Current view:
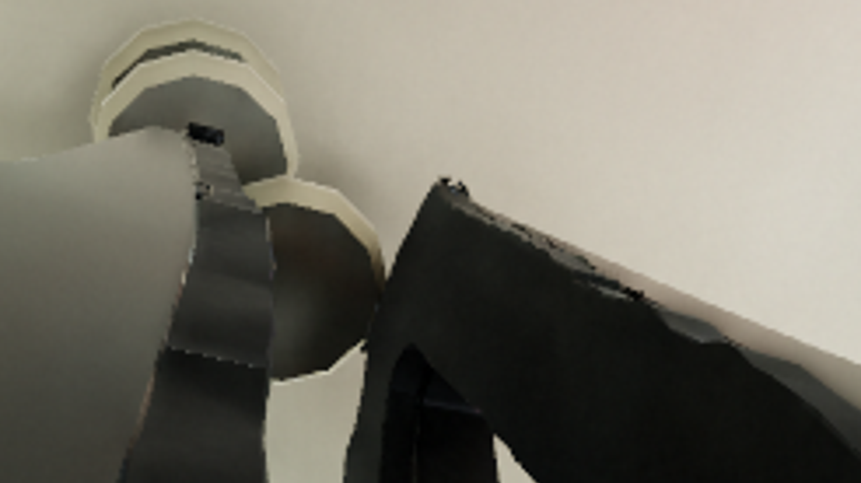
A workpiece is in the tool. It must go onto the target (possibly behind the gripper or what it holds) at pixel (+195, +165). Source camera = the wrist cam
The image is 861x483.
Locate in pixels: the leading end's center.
[279, 273]

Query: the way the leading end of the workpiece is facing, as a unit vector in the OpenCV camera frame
[-0.04, -0.33, 0.94]

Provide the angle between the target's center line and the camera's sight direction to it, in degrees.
20°

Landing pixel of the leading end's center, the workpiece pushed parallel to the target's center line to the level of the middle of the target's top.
[277, 260]

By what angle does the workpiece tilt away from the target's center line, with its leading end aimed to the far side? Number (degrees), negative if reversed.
+5

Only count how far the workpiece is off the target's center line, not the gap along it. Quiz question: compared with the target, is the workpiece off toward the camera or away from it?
Away from it

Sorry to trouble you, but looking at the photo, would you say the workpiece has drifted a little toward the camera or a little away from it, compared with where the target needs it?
away

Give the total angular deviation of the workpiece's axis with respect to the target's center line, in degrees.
5°
